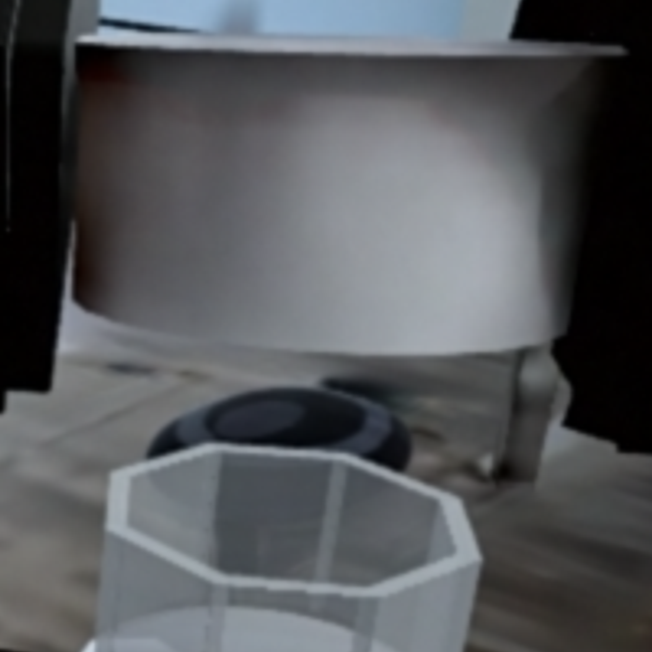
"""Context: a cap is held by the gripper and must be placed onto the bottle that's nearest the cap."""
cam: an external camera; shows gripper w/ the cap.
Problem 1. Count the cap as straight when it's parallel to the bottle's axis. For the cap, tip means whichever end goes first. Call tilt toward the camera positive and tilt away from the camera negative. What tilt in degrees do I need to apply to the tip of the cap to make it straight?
-7.1°

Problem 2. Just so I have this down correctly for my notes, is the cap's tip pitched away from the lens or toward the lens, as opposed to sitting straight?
Toward
